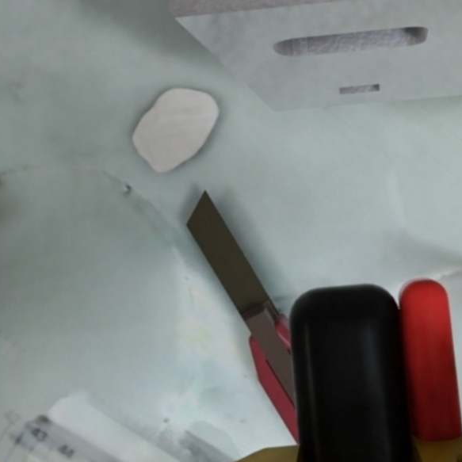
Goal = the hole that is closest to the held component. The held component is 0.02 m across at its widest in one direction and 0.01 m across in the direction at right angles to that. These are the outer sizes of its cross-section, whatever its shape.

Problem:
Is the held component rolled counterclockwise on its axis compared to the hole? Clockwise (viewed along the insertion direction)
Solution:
no
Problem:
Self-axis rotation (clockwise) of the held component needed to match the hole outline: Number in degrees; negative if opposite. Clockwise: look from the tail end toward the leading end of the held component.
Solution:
-2
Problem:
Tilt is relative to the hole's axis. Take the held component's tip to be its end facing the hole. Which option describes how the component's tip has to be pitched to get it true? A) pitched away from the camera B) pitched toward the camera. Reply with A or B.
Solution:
B
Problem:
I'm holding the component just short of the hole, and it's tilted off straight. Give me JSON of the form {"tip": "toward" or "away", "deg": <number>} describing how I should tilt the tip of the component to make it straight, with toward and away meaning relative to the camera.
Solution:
{"tip": "toward", "deg": 2}
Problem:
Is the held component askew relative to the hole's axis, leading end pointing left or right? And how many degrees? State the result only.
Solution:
1 degree left
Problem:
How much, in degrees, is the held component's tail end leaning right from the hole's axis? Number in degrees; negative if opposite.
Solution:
+1
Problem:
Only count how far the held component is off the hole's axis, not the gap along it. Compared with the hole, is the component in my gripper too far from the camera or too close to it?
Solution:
It's too close to the camera.
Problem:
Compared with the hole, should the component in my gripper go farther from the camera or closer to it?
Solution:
It should go farther from the camera.
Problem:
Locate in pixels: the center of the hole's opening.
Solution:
(349, 42)
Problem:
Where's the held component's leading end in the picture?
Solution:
(367, 283)
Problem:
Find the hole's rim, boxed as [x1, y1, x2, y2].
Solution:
[272, 26, 428, 56]
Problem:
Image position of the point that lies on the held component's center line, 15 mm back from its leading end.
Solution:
(379, 405)
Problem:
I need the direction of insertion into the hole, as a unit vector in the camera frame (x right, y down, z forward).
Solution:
[-0.07, -0.99, 0.08]
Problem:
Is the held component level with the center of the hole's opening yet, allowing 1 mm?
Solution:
no
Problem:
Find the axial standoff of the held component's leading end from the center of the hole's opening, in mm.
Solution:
31.7
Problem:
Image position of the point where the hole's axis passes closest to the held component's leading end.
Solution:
(368, 280)
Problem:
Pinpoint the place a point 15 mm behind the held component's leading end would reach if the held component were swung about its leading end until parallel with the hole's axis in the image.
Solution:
(377, 404)
